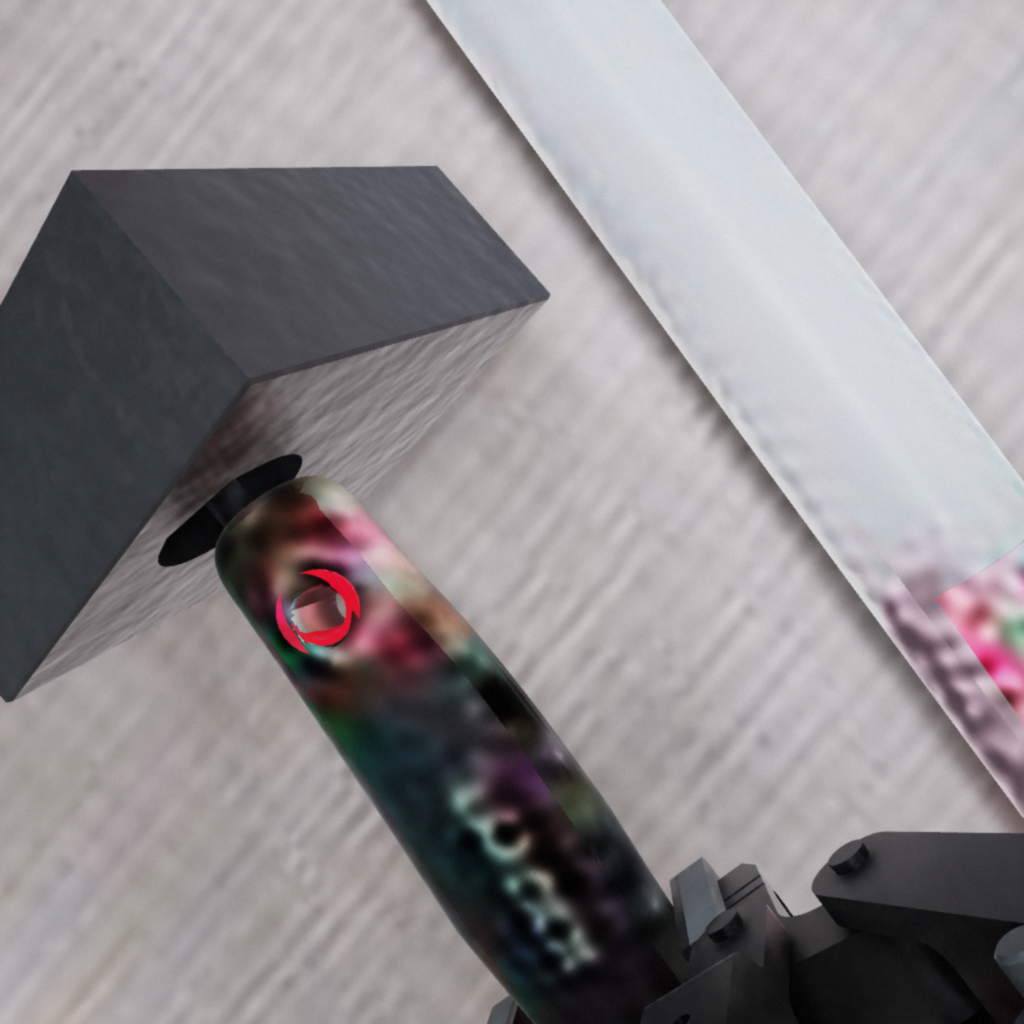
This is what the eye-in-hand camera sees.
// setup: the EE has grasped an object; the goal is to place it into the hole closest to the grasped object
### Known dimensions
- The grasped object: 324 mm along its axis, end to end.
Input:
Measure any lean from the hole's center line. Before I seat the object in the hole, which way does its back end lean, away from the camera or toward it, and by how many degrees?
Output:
Away from the camera, by 3 degrees.

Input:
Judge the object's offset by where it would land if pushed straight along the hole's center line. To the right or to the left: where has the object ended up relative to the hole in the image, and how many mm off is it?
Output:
To the right, 3.6 mm
